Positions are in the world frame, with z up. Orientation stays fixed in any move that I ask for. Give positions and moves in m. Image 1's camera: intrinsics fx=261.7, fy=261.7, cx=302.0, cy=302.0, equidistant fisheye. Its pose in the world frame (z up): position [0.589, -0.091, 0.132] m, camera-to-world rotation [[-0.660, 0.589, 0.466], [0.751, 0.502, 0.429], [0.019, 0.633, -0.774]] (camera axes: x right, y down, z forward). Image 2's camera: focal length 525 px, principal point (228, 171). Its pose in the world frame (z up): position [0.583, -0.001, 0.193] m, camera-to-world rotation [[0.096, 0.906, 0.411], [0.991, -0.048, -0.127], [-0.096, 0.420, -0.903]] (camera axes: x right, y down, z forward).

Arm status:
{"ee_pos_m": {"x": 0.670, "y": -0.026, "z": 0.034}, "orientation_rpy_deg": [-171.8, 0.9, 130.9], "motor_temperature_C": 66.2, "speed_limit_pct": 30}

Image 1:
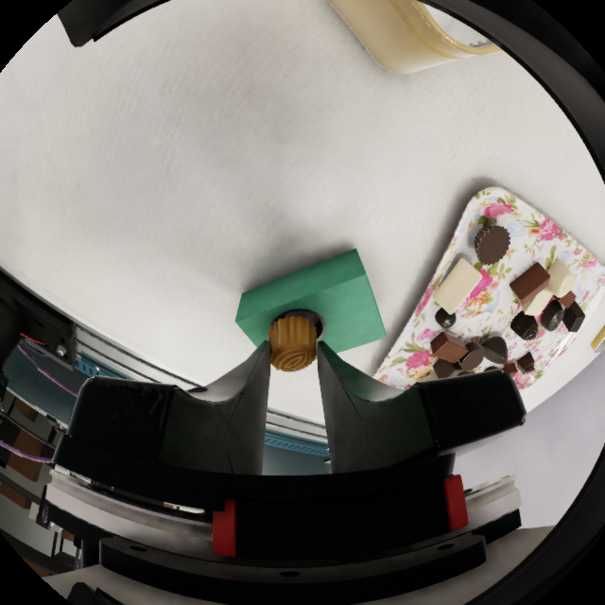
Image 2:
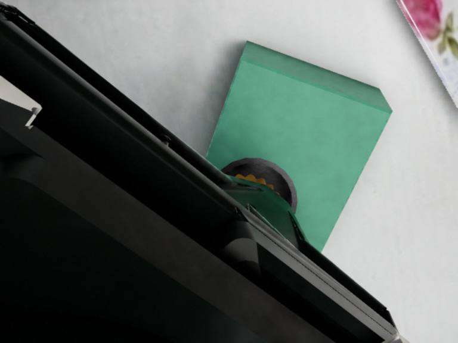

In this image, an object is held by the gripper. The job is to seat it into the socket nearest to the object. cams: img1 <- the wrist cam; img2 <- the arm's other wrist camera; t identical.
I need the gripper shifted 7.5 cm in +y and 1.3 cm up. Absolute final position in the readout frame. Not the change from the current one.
{"x": 0.670, "y": 0.049, "z": 0.047}

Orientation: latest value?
[-171.8, 0.9, 130.9]

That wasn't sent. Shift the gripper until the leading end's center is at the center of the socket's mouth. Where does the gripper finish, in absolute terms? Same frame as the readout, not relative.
{"x": 0.668, "y": -0.023, "z": 0.031}
